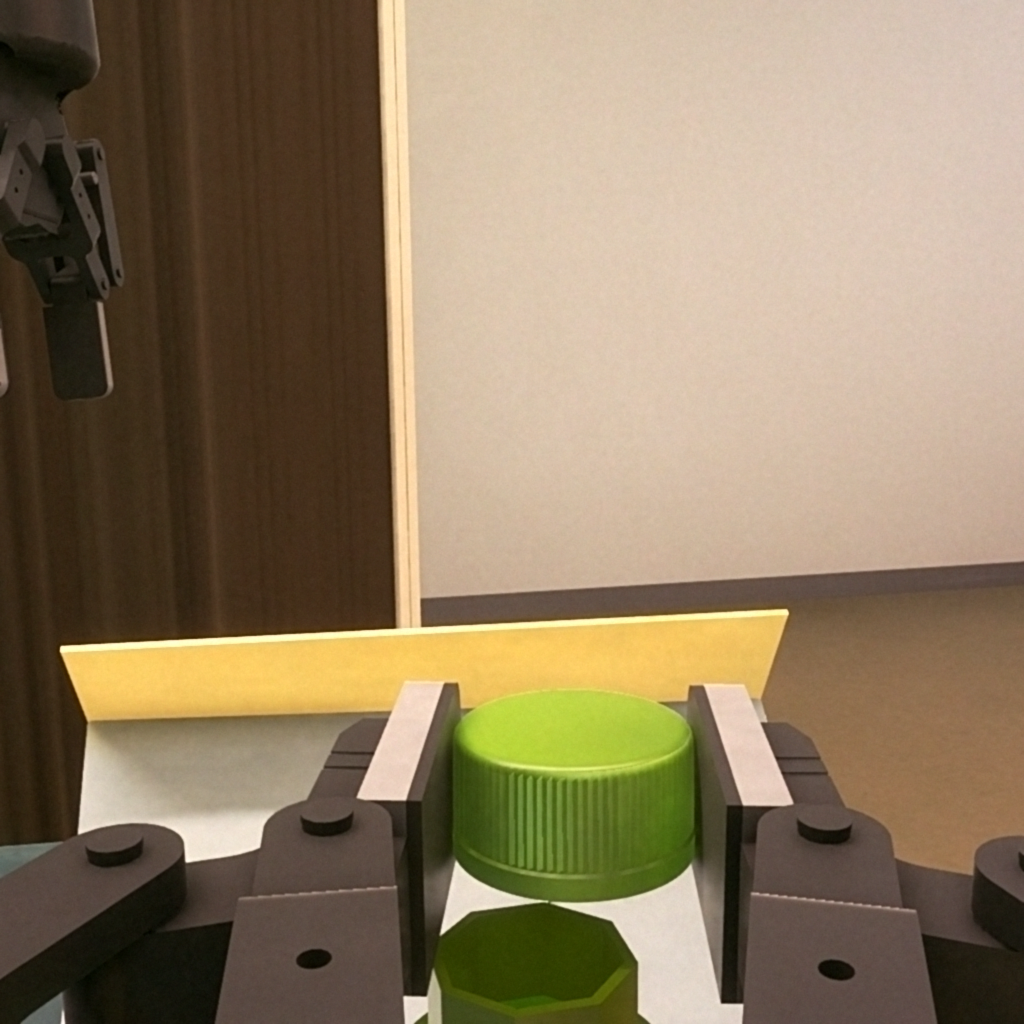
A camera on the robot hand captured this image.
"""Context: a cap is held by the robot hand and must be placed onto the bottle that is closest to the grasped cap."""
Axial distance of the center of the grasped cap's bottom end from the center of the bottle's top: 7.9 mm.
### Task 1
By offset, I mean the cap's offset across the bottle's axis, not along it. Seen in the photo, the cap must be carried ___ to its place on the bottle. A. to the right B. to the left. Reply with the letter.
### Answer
B

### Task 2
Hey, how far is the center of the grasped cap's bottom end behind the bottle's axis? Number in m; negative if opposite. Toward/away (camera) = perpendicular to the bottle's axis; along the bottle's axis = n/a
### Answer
0.012

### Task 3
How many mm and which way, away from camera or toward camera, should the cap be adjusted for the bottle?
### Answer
12 mm toward the camera.

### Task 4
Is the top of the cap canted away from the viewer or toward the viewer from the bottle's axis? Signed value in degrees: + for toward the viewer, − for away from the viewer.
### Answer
0

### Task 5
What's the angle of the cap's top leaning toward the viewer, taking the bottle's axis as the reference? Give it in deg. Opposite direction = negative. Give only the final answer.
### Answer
0

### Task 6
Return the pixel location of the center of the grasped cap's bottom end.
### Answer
(573, 844)

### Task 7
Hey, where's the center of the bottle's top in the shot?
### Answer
(531, 954)

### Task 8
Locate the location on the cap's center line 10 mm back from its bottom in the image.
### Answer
(572, 769)

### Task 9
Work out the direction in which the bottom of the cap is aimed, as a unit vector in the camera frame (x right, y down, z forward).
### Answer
[0.01, 0.98, 0.18]

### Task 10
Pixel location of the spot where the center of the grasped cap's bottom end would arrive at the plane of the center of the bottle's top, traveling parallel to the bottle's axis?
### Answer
(573, 902)

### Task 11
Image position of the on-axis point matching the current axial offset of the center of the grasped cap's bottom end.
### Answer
(530, 892)
